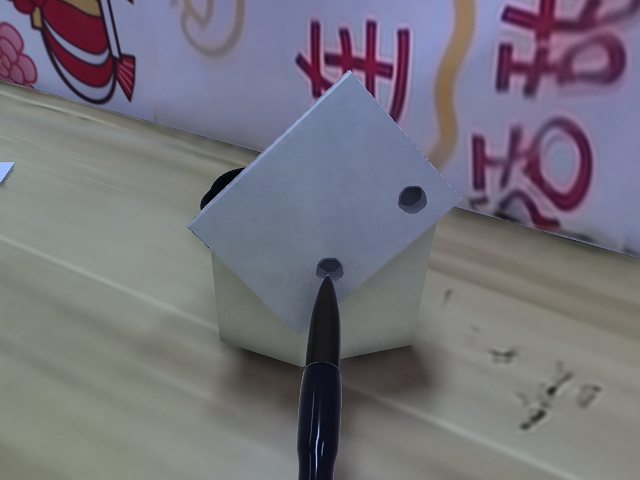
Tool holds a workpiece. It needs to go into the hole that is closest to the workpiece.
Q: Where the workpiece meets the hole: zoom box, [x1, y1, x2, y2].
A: [260, 230, 390, 360]
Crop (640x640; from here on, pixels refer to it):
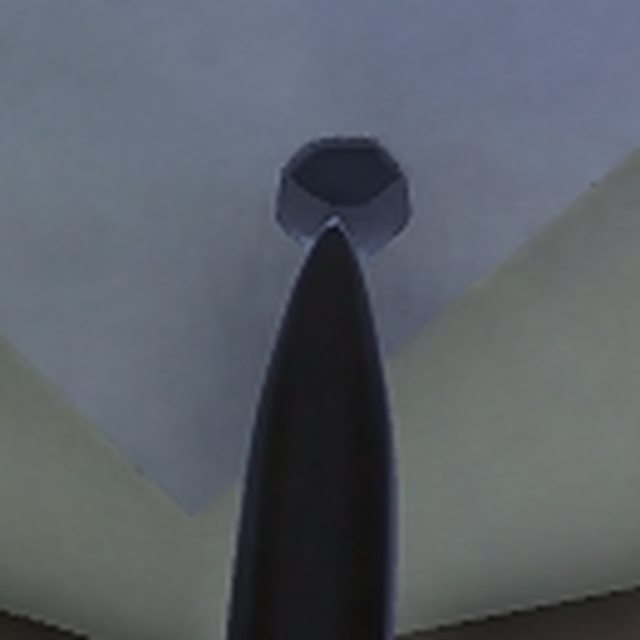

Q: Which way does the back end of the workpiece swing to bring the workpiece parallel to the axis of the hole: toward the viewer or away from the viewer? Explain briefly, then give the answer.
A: Leading end at (335, 221)
20 mm back along its center line: (319, 473)
If it were straight, that would be at (330, 354)
The difference has a component of 132.0 px away from the viewer
At about 16.7 px/mm, that's 132.0 / 16.7 = 7.9 mm
Its back end leans asin(7.9 / 20) = 23° that way, so its leading end points toward the viewer
Answer: Toward

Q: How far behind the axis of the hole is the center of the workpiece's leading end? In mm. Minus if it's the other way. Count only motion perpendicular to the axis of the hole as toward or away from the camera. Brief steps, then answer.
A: Leading end at (335, 221), hole at (342, 198)
Gap along the axis ≈ 4.6 mm
Pushed straight in, it lands at (336, 195)
Its miss has a component of 3.1 px toward the viewer
Scale that way ≈ 14.95 px/mm
Offset = 3.1 / 14.95 = 0.2 mm
Answer: -0.2

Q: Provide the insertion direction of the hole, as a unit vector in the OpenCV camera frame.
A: [0.03, -0.30, 0.95]

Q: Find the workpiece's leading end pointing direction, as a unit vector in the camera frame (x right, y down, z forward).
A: [0.05, -0.65, 0.76]
